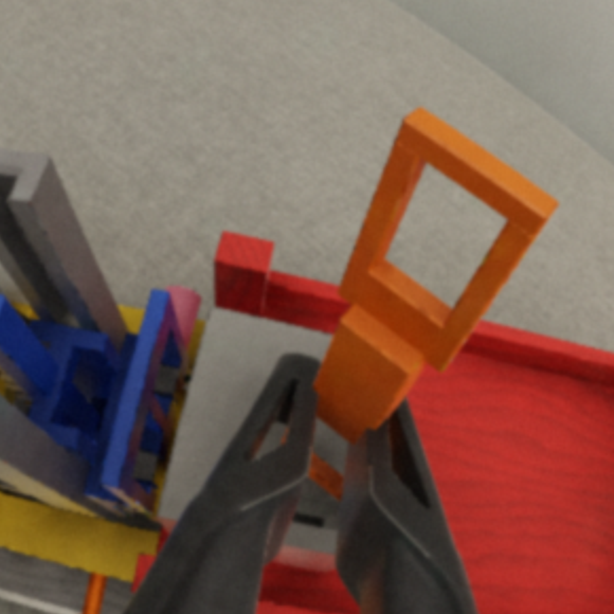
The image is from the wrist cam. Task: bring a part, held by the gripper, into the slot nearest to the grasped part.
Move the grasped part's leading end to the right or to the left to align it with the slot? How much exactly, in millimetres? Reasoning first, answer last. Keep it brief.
Bottom at (316, 473), slot at (293, 506)
Gap along the axis ≈ 1.7 mm
Pushed straight in, it lands at (315, 475)
Its miss has a component of 21.1 px to the right
Scale that way ≈ 5.77 px/mm
Offset = 21.1 / 5.77 = 3.7 mm
Answer: 3.7 mm left

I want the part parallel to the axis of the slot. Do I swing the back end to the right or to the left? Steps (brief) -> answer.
Bottom at (316, 473)
50 mm back along its center line: (403, 309)
If it were straight, that would be at (383, 383)
The difference has a component of 23.9 px to the right
At about 9.2 px/mm, that's 23.9 / 9.2 = 2.6 mm
Its back end leans asin(2.6 / 50) = 3° that way, so its bottom points to the left
Answer: left

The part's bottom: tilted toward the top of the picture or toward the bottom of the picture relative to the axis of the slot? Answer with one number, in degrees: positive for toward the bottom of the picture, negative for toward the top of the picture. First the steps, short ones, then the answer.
Bottom at (316, 473)
50 mm back along its center line: (403, 309)
If it were straight, that would be at (383, 383)
The difference has a component of 79.4 px toward the top of the picture
At about 8.8 px/mm, that's 79.4 / 8.8 = 9.0 mm
Its back end leans asin(9.0 / 50) = 10° that way, so its bottom points toward the bottom of the picture
Answer: 10

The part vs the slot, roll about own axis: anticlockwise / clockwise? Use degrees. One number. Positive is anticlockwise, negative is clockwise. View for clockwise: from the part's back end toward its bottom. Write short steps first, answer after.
Across its bottom, its midline runs from (282, 446) to (350, 500)
Matched to the slot, that would run from (273, 463) to (358, 482)
So it's rolled about 29° clockwise
Answer: -29

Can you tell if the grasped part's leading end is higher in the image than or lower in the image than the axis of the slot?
higher

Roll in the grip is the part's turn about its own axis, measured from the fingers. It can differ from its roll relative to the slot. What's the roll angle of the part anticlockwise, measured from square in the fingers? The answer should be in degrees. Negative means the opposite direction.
-28
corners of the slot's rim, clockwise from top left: (247, 481), (344, 502), (339, 531), (241, 510)
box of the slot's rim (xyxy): [241, 481, 344, 531]
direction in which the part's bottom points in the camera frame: [-0.24, 0.51, 0.82]
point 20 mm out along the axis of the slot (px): (308, 487)
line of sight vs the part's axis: 24 deg
